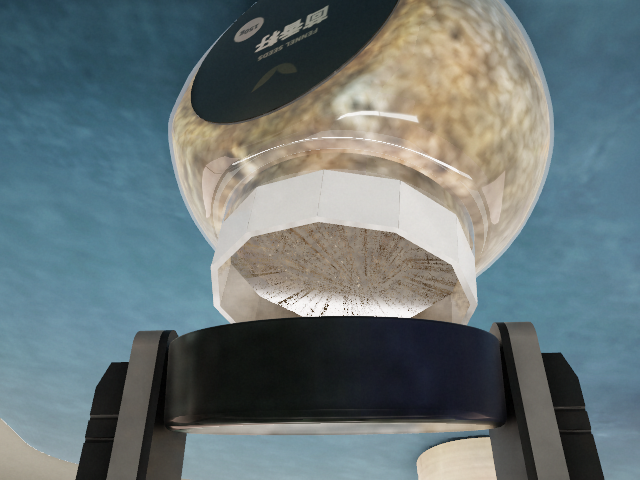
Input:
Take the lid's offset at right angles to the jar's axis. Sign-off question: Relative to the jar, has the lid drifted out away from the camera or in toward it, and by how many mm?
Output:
In toward the camera, 2 mm
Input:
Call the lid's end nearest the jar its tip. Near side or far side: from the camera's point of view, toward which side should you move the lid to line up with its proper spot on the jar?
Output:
Far side
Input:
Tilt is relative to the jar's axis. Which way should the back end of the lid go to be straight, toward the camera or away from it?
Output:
Toward the camera, by 20°.
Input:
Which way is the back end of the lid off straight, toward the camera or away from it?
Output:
Away from the camera, by 20°.
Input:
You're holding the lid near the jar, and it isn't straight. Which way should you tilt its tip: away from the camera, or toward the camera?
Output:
away
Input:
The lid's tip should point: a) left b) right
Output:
b
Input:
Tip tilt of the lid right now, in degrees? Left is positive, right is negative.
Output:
+7°
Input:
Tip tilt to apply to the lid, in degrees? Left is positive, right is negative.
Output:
-7°
